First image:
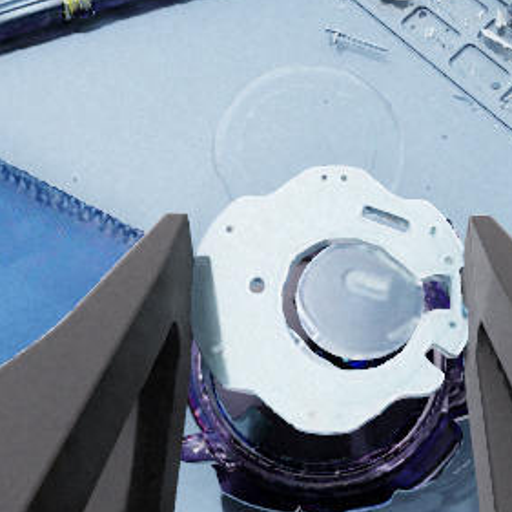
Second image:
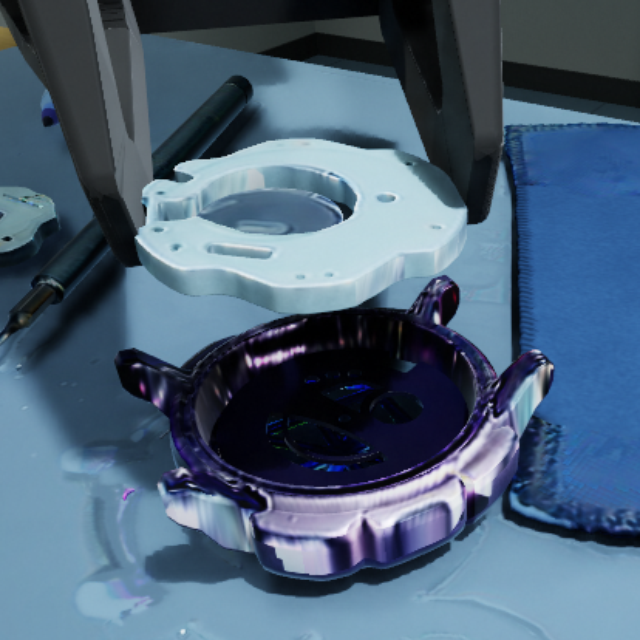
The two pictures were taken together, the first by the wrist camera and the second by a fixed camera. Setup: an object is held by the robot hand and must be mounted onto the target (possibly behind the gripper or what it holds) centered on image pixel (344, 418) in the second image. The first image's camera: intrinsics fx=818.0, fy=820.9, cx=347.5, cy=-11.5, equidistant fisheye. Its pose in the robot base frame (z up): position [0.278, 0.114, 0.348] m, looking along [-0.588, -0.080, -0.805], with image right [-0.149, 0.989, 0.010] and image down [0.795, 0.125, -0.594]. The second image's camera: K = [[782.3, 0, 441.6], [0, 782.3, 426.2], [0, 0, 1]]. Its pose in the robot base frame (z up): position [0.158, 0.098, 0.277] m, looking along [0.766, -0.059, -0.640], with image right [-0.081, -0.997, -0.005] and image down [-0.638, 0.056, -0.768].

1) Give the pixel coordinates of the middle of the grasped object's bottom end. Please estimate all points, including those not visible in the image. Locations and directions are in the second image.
(305, 226)

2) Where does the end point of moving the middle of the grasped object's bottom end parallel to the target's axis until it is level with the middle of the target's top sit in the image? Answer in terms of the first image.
(331, 344)

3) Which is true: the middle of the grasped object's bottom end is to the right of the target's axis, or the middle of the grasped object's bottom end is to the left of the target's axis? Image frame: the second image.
left

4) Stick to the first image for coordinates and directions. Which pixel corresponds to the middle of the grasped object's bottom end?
(329, 299)

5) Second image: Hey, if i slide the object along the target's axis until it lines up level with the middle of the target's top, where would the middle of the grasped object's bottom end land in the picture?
(331, 429)

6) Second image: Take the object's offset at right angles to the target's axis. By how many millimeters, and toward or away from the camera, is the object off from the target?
2.2 mm toward the camera.

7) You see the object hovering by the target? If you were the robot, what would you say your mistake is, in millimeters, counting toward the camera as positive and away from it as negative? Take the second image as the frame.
+2.2 mm

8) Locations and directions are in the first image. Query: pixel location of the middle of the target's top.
(318, 356)

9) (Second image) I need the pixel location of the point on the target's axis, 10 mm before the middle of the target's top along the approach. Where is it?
(338, 364)

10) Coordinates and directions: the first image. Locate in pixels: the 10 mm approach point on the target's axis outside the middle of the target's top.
(317, 345)

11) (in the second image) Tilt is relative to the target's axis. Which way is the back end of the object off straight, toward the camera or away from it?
Toward the camera, by 2°.

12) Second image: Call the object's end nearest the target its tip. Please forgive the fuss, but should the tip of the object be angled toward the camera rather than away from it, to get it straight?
Yes

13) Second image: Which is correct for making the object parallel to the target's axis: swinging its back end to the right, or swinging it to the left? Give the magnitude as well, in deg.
left, 2°

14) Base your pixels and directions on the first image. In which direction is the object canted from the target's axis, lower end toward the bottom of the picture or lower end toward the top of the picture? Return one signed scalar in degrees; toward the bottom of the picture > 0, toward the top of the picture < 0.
2

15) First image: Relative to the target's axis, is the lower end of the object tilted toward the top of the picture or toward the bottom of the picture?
down
